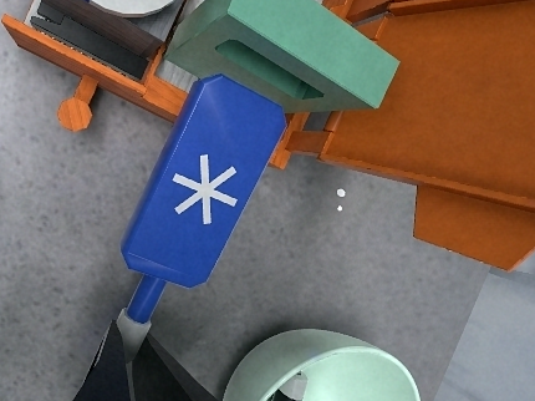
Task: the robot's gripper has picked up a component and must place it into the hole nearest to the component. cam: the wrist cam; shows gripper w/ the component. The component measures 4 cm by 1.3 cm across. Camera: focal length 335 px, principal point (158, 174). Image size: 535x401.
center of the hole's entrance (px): (269, 72)
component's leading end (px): (247, 90)
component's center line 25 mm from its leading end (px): (219, 148)
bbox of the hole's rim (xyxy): [211, 37, 328, 100]
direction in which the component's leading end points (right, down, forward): [0.42, -0.90, -0.14]
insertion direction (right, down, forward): [0.41, -0.91, -0.03]
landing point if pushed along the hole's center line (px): (258, 65)
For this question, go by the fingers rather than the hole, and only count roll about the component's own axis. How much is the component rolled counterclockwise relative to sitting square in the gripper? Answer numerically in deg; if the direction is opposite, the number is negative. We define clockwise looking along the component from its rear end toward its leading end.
2
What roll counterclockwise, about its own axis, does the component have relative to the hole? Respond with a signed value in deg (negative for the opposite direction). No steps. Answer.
2
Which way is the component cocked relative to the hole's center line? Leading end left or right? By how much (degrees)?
2° right
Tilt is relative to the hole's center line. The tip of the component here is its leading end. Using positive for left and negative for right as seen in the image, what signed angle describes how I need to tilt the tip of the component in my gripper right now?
2°
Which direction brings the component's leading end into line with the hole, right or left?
right
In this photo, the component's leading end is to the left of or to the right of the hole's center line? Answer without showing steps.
left
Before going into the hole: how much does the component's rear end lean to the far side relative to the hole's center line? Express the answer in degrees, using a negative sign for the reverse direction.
6
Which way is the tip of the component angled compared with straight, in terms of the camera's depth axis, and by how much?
Toward the camera, 6°
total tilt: 7°
